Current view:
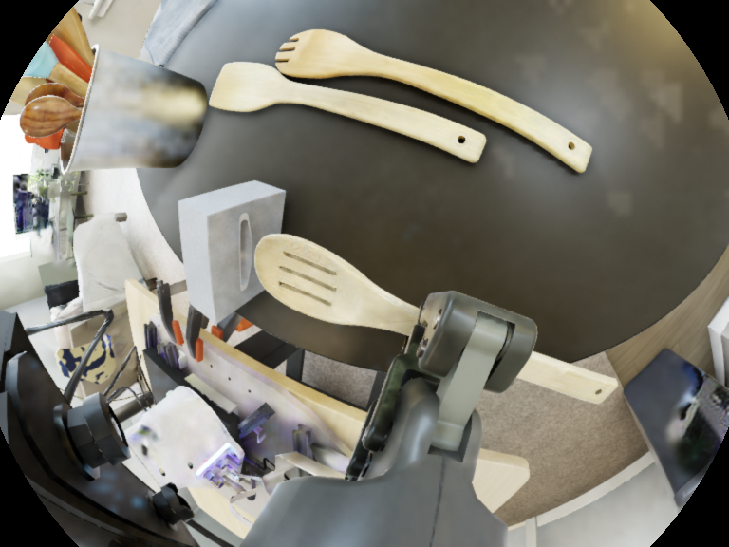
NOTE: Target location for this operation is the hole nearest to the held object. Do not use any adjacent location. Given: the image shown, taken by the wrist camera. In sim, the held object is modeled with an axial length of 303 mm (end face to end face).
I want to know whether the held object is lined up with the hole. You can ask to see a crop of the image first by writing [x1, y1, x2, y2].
[230, 140, 460, 370]
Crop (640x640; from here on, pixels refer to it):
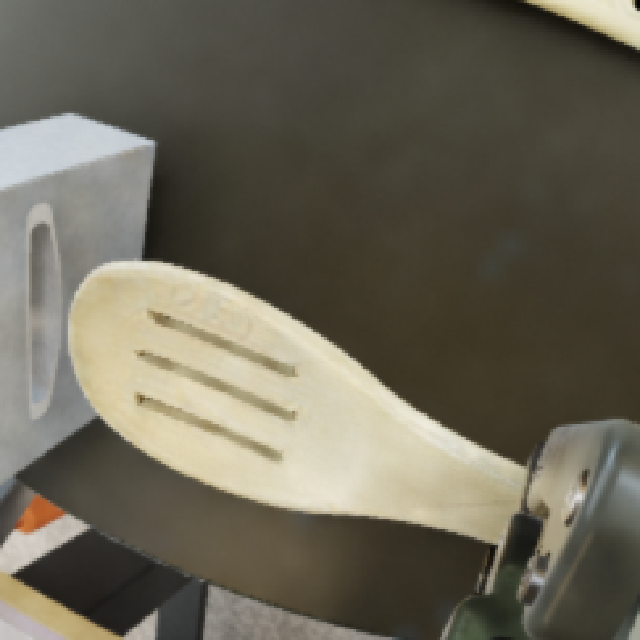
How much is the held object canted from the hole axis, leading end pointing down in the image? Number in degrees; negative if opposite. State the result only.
3
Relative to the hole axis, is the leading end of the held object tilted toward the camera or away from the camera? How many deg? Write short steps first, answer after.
Leading end at (70, 325)
50 mm back along its center line: (228, 394)
If it were straight, that would be at (220, 403)
The difference has a component of 3.7 px away from the camera
At about 1.56 px/mm, that's 3.7 / 1.56 = 2.4 mm
Its back end leans asin(2.4 / 50) = 3° that way, so its leading end points toward the camera
So: toward, 3°
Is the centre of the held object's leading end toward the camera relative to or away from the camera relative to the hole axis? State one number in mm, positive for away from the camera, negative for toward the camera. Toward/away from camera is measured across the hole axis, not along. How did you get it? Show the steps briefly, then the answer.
Leading end at (70, 325), hole at (44, 315)
Gap along the axis ≈ 12.9 mm
Pushed straight in, it lands at (37, 308)
Its miss has a component of 9.6 px toward the camera
Scale that way ≈ 2.12 px/mm
Offset = 9.6 / 2.12 = 4.5 mm
So: -4.5
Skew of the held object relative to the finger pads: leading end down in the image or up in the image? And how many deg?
up, 1°
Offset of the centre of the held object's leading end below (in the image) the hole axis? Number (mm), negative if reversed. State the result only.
-0.8
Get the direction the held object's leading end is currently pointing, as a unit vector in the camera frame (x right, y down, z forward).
[-0.92, -0.36, 0.17]
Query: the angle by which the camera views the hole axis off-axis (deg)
53°
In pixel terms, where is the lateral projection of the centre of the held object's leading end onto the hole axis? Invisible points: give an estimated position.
(77, 332)
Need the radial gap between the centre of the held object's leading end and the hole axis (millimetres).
4.6 mm
